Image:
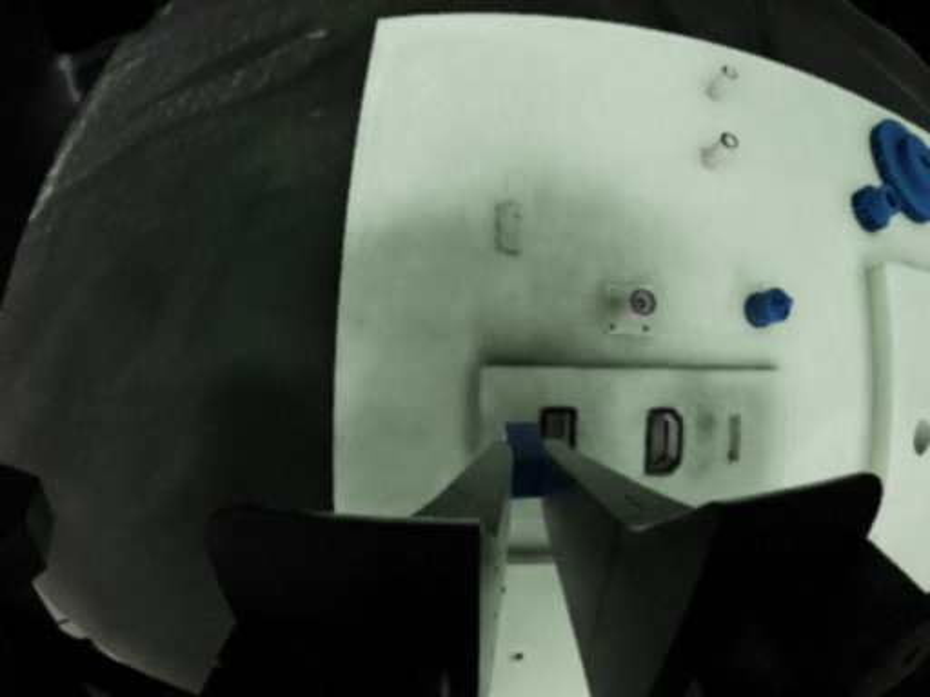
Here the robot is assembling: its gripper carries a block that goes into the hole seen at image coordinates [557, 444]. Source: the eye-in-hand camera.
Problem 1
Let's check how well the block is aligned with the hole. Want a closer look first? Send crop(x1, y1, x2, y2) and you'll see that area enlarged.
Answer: crop(430, 340, 630, 540)
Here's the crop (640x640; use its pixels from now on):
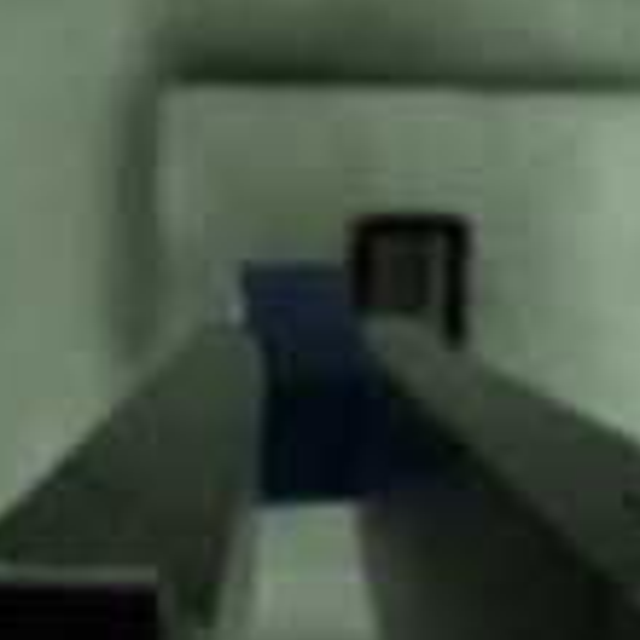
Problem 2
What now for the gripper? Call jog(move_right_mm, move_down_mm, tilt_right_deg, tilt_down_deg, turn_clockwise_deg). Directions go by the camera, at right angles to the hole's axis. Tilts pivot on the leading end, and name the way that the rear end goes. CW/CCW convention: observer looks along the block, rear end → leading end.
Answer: jog(13.3, 0.0, -1, -6, 3)
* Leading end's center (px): (279, 350)
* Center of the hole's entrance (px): (406, 333)
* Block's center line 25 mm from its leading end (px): (309, 436)
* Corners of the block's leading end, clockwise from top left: (244, 254), (313, 251), (313, 442), (246, 445)
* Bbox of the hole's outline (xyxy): [365, 236, 447, 429]
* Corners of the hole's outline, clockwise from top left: (372, 236), (447, 237), (439, 428), (365, 429)
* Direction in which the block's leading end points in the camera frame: [0.03, -0.03, 1.00]
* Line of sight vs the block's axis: 16°
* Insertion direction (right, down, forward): [0.05, 0.08, 1.00]
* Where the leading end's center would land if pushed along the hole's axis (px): (272, 336)
